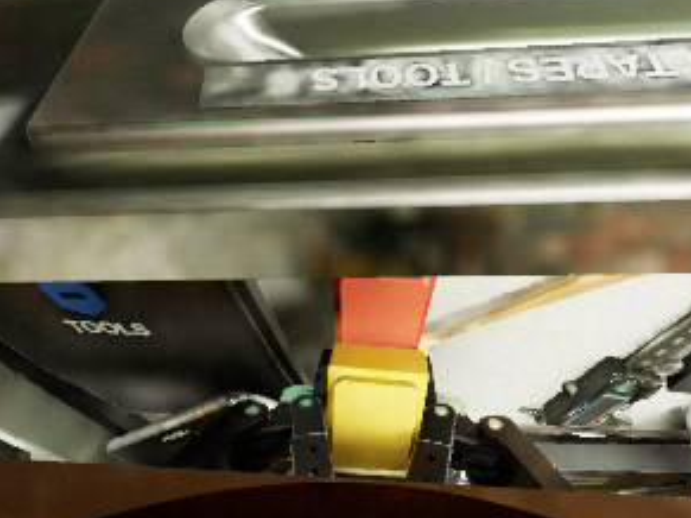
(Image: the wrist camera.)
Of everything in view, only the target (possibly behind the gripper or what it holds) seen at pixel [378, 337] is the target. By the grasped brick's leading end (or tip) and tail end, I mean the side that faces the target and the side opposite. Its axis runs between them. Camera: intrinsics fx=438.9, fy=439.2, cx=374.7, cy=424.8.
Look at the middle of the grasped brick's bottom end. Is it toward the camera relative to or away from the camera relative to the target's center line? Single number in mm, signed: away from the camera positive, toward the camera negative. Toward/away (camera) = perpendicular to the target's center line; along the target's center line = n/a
27
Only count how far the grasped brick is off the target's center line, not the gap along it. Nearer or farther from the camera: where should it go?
nearer
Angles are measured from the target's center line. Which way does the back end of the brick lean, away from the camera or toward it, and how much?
Toward the camera, 31.9 degrees.
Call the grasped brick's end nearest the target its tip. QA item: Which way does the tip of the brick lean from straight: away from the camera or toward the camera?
The tip leans 31.9° away from the camera.
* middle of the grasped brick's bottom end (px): (372, 421)
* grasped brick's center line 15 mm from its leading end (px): (370, 444)
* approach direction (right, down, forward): [0.07, -0.91, 0.41]
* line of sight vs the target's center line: 54.4°
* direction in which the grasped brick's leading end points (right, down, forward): [0.03, -0.55, 0.83]
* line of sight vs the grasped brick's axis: 33.3°
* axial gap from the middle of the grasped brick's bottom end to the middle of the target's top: 20 mm
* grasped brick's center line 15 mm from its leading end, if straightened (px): (369, 457)
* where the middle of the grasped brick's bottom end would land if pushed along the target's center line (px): (375, 377)
